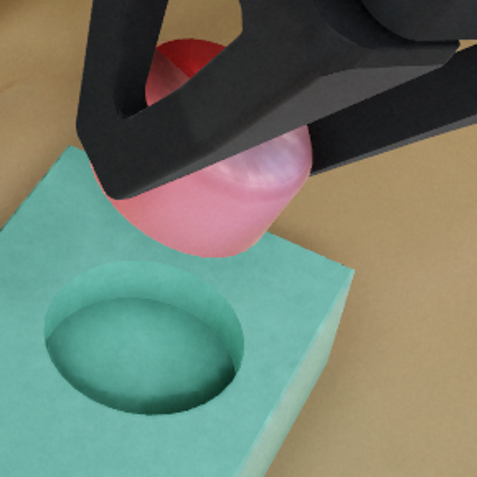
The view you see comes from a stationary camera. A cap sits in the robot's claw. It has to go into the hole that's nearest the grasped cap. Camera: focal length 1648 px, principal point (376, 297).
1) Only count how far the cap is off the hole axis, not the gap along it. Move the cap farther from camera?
No

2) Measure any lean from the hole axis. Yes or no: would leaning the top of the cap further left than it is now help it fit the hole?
yes

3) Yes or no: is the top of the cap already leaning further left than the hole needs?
no

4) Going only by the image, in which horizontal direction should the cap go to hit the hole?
Leftward
